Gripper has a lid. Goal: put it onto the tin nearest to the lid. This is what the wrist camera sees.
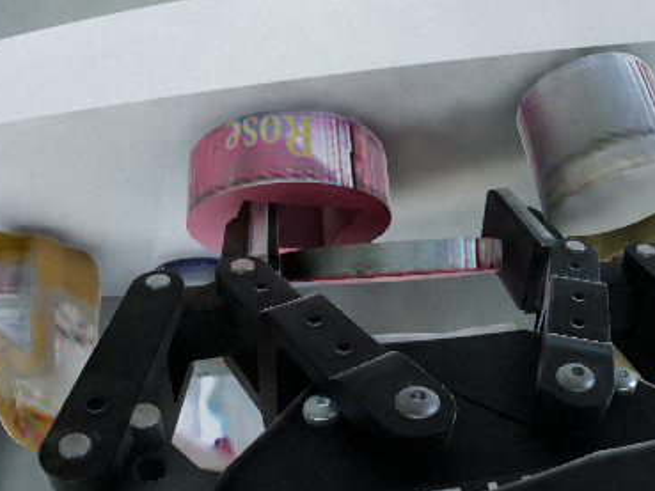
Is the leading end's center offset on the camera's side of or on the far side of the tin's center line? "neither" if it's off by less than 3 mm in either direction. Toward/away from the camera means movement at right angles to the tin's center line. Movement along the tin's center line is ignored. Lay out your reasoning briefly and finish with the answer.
Leading end at x=390, y=251, tin at x=289, y=228
Gap along the axis ≈ 13.4 mm
Pushed straight on, it lands at x=385, y=210
Its miss has a component of 10.3 px towards the camera
Scale that way ≈ 1.24 px/mm
Offset = 10.3 / 1.24 = 8.3 mm
Final answer: Camera's side

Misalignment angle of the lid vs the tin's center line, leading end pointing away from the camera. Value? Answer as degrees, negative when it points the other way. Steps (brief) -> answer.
Leading end at x=390, y=251
10 mm back along its center line: x=391, y=285
If it were straight, that would be at x=393, y=283
The difference has a component of 2.5 px away from the camera
At about 0.97 px/mm, that's 2.5 / 0.97 = 2.6 mm
Its rear end leans asin(2.6 / 10) = 15° that way, so its leading end points towards the camera
Final answer: -15

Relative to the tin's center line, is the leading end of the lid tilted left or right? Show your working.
Leading end at x=390, y=251
10 mm back along its center line: x=391, y=285
If it were straight, that would be at x=393, y=283
The difference has a component of 1.3 px left
At about 3.43 px/mm, that's 1.3 / 3.43 = 0.4 mm
Its rear end leans asin(0.4 / 10) = 2° that way, so its leading end points right
Final answer: Right

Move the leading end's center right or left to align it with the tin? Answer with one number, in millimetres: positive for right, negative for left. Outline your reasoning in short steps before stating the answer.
Leading end at x=390, y=251, tin at x=289, y=228
Gap along the axis ≈ 13.4 mm
Pushed straight on, it lands at x=385, y=210
Its miss has a component of 97.8 px right
Scale that way ≈ 3.22 px/mm
Offset = 97.8 / 3.22 = 30.4 mm
Final answer: -30.4
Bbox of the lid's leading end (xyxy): [278, 237, 500, 260]
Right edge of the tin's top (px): x=392, y=219
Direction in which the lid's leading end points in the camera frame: [-0.01, -0.96, 0.28]
